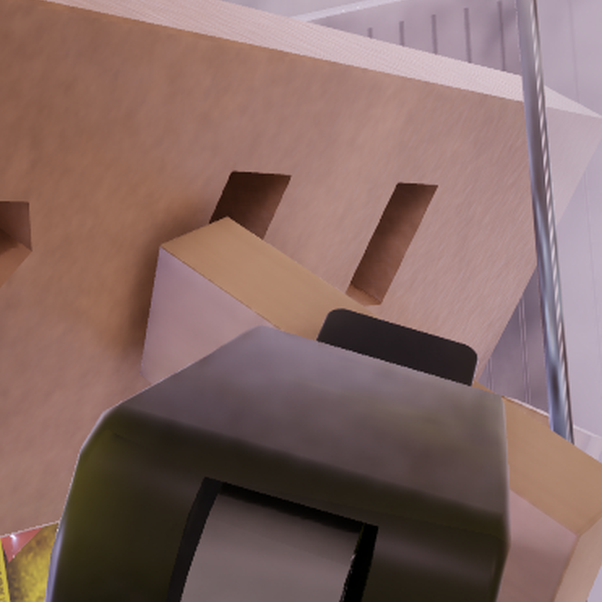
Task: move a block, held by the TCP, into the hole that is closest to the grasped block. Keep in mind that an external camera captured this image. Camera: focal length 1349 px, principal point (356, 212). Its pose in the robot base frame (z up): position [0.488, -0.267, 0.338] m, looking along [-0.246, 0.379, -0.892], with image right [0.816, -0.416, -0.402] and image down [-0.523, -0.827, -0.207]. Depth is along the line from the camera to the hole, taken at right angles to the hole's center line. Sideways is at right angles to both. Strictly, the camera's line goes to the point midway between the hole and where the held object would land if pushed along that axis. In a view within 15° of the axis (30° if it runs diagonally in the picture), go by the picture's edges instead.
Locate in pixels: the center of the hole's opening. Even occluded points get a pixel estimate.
(229, 248)
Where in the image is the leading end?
(182, 295)
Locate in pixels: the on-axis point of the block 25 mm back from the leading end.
(299, 378)
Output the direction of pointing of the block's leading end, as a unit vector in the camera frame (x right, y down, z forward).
[-0.75, -0.47, 0.46]
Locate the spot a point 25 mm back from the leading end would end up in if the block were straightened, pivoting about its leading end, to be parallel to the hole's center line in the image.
(299, 379)
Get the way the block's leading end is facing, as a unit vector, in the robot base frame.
[-0.49, 0.87, -0.02]
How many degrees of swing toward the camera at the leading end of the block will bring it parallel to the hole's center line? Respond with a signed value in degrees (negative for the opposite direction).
0.9
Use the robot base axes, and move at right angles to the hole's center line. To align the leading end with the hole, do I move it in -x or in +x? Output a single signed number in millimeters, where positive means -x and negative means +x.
-8.1
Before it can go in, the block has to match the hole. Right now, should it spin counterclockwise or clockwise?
clockwise
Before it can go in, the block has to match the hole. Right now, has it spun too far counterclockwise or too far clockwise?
counterclockwise
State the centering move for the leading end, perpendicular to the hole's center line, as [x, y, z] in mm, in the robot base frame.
[8.1, 4.4, -9.4]
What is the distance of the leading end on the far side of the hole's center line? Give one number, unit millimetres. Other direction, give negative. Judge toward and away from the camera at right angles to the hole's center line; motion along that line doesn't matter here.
-7.9
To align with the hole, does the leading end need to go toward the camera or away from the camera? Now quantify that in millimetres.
Away, 7.9 mm
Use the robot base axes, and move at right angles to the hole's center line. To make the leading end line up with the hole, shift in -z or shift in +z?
-z
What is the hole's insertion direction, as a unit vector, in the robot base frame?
[-0.48, 0.88, 0.00]
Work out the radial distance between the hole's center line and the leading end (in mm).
13.1 mm
